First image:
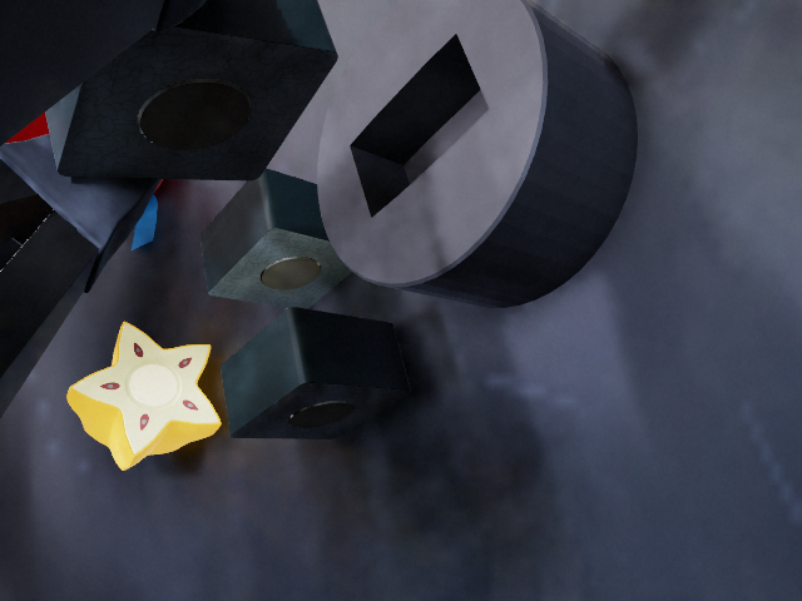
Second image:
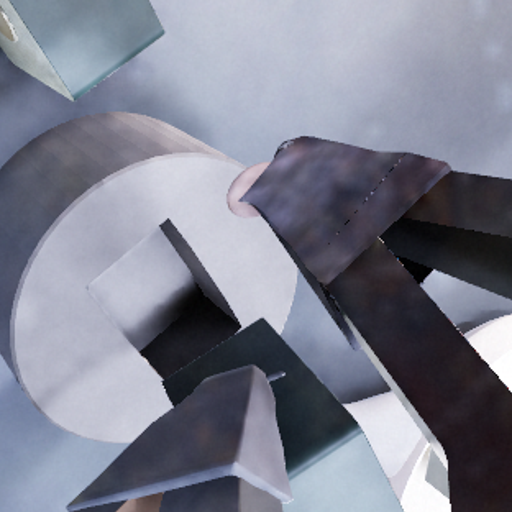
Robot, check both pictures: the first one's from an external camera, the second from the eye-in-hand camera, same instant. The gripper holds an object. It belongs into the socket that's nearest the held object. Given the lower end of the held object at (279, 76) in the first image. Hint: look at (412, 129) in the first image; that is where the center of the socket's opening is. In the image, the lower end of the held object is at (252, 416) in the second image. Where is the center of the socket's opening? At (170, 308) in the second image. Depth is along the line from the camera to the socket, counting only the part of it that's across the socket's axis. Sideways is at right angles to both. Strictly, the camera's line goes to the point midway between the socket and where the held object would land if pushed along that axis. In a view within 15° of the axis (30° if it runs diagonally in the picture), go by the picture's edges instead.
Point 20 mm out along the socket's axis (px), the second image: (217, 352)
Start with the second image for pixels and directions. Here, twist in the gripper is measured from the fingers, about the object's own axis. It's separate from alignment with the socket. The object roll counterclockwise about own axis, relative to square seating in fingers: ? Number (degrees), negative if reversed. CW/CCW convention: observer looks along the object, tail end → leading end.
-7
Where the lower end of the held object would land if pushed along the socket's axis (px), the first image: (422, 137)
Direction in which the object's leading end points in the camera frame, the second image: [-0.35, -0.36, 0.86]
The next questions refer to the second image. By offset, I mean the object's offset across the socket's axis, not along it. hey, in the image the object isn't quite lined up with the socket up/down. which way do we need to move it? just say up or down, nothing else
up
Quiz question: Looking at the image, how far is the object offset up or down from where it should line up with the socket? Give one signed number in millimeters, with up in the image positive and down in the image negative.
-4.2 mm
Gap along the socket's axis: 37.2 mm
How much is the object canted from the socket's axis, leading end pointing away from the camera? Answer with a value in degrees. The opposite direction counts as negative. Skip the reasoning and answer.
12
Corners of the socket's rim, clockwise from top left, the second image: (83, 288), (170, 216), (243, 325), (171, 390)
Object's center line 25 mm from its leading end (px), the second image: (309, 499)
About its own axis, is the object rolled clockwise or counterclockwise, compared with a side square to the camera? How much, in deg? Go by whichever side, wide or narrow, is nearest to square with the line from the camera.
Clockwise, 2°
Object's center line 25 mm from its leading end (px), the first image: (141, 59)
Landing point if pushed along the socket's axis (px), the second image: (161, 325)
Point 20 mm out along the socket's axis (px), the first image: (342, 99)
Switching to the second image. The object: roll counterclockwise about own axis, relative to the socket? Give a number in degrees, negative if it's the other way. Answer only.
-5
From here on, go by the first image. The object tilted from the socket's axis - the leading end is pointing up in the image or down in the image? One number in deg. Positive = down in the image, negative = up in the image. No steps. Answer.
-14
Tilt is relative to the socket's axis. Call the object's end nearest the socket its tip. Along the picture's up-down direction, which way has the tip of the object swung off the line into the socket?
Upward
